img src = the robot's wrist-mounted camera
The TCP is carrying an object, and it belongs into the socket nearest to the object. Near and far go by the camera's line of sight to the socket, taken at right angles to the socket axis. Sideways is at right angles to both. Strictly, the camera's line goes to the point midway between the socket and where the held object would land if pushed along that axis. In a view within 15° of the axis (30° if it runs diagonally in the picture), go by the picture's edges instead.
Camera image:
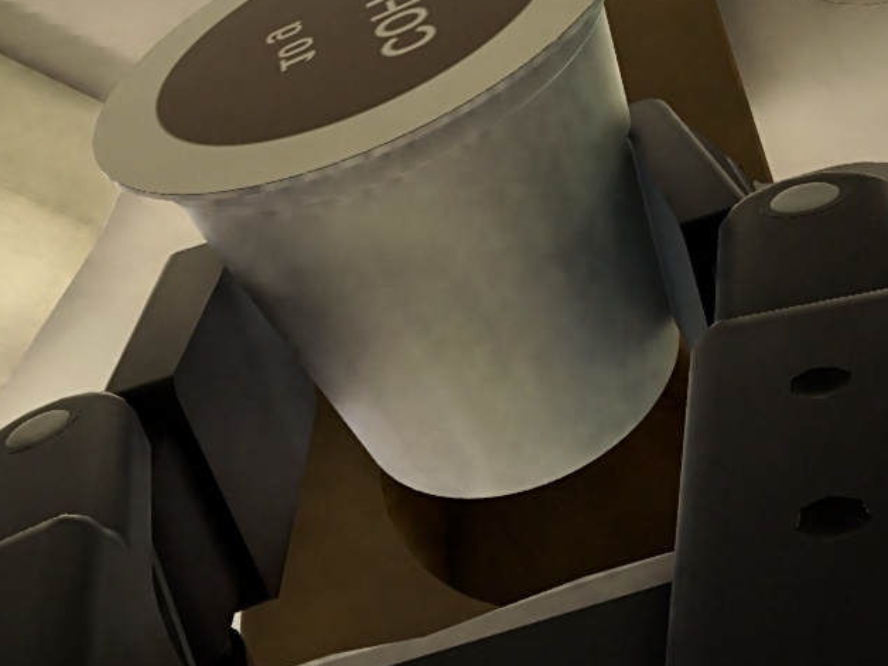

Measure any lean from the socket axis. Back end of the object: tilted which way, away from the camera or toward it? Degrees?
Away from the camera, 16°

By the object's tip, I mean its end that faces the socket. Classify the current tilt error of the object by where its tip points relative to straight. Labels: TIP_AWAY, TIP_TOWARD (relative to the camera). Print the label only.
TIP_TOWARD
